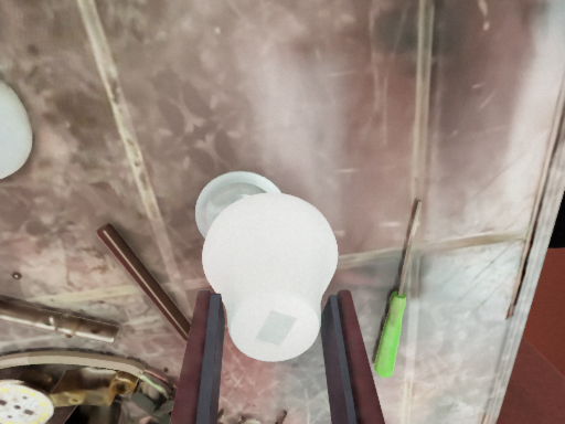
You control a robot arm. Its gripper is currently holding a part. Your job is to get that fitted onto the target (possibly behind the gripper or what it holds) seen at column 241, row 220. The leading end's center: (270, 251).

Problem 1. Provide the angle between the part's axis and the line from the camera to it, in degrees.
32°

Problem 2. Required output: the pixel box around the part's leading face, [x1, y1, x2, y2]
[205, 191, 333, 301]

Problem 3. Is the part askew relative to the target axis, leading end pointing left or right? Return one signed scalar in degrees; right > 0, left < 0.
-1

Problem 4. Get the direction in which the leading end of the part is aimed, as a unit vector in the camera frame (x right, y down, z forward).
[-0.07, -0.42, 0.91]

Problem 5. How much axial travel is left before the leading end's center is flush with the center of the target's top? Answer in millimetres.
29.8 mm

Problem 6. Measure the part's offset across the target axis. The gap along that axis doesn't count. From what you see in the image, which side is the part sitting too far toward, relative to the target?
The right

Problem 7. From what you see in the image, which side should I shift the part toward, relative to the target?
The left

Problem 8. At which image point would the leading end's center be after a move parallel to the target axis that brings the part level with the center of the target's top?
(269, 222)

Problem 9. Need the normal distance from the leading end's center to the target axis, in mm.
14.8 mm
